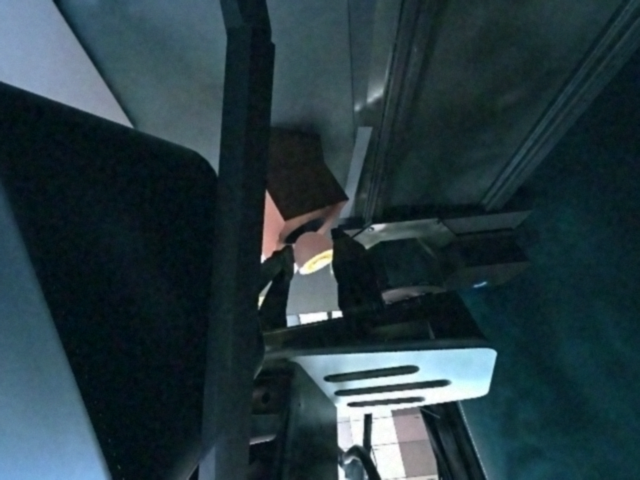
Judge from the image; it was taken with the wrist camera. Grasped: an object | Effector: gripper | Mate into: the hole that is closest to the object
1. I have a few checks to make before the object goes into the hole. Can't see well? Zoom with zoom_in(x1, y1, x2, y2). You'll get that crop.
zoom_in(250, 200, 350, 300)
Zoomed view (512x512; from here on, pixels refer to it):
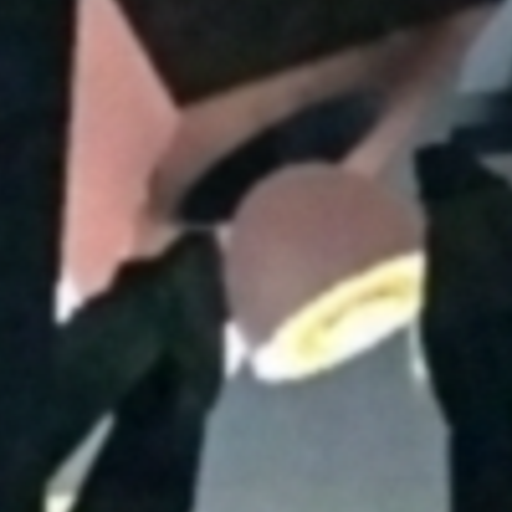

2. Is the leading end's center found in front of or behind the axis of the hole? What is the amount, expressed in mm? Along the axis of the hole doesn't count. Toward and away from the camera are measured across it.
Can't tell exactly from this view: somewhere between 4.0 mm in front and 9.0 mm behind. A closer look or another angle would help.

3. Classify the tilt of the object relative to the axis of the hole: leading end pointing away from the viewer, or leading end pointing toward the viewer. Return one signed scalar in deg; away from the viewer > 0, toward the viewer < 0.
9

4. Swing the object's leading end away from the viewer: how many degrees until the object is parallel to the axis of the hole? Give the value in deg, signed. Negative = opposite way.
-9

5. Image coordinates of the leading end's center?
[275, 181]

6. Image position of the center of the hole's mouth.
[282, 163]

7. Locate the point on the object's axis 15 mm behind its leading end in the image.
[315, 250]

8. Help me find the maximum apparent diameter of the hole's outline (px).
229 px

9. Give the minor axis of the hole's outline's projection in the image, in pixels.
68 px

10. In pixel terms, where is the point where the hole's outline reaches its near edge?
[263, 131]

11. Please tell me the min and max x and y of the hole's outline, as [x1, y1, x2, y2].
[179, 96, 380, 226]

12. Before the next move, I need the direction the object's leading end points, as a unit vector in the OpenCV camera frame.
[-0.48, -0.79, 0.37]

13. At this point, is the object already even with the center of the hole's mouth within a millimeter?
yes

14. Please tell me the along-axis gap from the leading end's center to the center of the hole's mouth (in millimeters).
0.8 mm

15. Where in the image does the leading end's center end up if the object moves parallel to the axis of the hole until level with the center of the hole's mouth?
[272, 177]

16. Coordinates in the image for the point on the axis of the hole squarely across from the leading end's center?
[284, 167]

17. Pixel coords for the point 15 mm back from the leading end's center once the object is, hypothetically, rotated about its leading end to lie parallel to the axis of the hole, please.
[317, 253]
